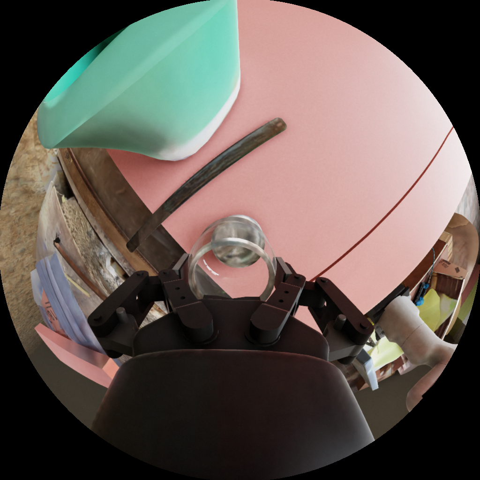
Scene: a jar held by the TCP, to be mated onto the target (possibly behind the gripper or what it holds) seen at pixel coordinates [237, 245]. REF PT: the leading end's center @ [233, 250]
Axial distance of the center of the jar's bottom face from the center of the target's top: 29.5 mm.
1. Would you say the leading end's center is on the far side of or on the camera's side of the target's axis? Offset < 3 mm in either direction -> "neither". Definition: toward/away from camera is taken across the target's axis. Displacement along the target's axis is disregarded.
Camera's side
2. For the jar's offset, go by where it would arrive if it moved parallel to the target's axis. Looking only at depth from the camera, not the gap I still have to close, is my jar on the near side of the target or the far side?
It's on the near side.
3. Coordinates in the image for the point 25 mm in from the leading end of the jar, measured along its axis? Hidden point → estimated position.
[232, 260]
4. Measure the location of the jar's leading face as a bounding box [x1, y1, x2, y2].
[200, 218, 265, 279]
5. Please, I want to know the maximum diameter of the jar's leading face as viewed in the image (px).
65
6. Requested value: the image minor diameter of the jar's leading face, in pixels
60
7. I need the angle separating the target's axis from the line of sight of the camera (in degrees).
21
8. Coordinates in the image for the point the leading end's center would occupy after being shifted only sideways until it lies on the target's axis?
[235, 255]
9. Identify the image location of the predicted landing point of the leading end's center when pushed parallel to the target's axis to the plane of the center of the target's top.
[235, 241]
